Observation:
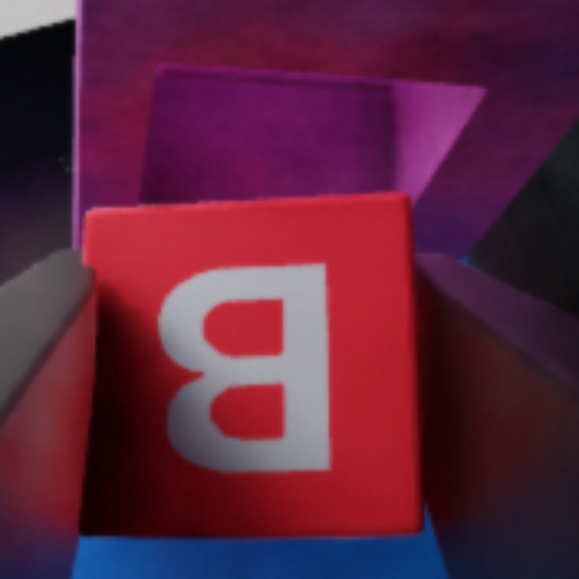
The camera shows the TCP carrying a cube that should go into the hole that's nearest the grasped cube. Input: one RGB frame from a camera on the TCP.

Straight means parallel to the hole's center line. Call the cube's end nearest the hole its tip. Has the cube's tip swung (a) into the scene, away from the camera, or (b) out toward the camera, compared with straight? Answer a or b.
b
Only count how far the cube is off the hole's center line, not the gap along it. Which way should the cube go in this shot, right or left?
It should go right.
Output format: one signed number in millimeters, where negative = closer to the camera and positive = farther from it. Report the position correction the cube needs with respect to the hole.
-1.5
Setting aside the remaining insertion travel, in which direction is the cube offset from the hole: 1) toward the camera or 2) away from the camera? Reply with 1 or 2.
2
